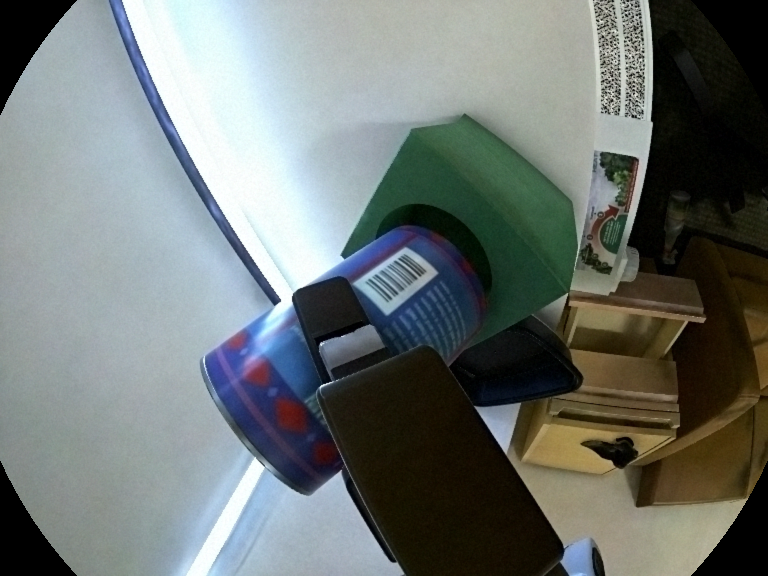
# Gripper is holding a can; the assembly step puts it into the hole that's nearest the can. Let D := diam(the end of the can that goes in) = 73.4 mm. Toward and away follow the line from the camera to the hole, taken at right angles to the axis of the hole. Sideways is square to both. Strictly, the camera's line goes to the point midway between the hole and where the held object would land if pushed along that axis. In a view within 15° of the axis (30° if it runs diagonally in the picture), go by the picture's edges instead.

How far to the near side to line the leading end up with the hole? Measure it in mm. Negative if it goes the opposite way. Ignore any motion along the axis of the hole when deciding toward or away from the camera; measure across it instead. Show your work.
Leading end at (430, 285), hole at (427, 269)
Gap along the axis ≈ 8.0 mm
Pushed straight in, it lands at (437, 278)
Its miss has a component of 0.2 px to the near side
Scale that way ≈ 1.28 px/mm
Offset = 0.2 / 1.28 = 0.2 mm
So: -0.2
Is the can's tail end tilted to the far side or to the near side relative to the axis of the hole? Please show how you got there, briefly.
If it were straight, the can would be seen about 45° from end-on
It's seen about 55° from end-on
Its tail end leans 55 - 45 = 10° to the far side, so its leading end points to the near side
So: far side
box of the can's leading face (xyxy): [383, 224, 488, 338]
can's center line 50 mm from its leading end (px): (362, 342)
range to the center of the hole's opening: 16.5 cm
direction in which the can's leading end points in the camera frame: [0.71, -0.53, 0.46]
